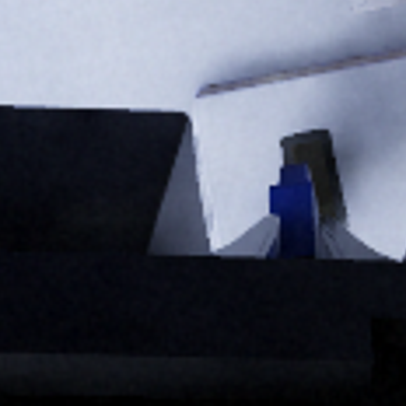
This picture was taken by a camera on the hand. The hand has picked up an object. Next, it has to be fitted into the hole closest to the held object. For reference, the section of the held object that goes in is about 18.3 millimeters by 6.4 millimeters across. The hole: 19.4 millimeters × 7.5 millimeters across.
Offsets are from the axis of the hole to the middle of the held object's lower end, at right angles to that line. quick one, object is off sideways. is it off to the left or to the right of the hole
to the left
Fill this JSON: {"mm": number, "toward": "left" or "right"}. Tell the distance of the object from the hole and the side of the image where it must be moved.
{"mm": 2.9, "toward": "right"}
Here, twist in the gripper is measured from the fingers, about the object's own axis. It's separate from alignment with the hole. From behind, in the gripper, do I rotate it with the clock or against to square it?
with
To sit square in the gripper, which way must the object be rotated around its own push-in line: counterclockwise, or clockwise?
It must be rotated clockwise, by 12 degrees.
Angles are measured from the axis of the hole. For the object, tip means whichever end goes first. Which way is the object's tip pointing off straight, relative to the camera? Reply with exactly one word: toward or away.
toward
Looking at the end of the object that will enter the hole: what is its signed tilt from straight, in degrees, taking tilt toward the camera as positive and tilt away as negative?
12°
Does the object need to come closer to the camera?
Yes.
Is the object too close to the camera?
No.
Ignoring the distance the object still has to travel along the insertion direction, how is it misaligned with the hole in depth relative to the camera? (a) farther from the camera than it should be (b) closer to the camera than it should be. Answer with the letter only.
a
